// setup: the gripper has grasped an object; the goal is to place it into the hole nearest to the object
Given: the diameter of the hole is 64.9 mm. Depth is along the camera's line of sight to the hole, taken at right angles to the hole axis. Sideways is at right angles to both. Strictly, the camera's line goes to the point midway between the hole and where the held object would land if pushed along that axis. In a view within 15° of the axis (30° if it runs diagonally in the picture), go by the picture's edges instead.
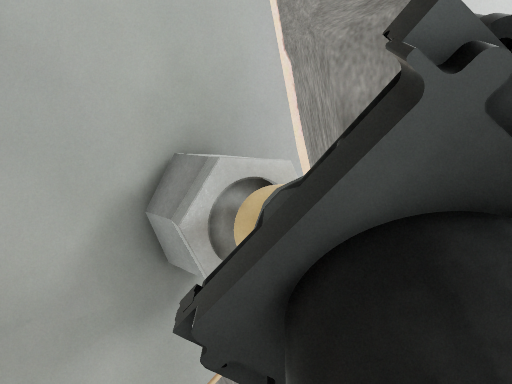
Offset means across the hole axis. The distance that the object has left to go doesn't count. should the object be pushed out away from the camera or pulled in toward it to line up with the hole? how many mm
pulled in toward the camera, 11.2 mm
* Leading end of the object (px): (273, 226)
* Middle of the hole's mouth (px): (254, 224)
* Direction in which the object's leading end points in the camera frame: [-0.38, -0.10, 0.92]
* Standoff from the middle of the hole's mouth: 5.8 mm
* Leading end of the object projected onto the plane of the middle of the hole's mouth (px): (269, 225)
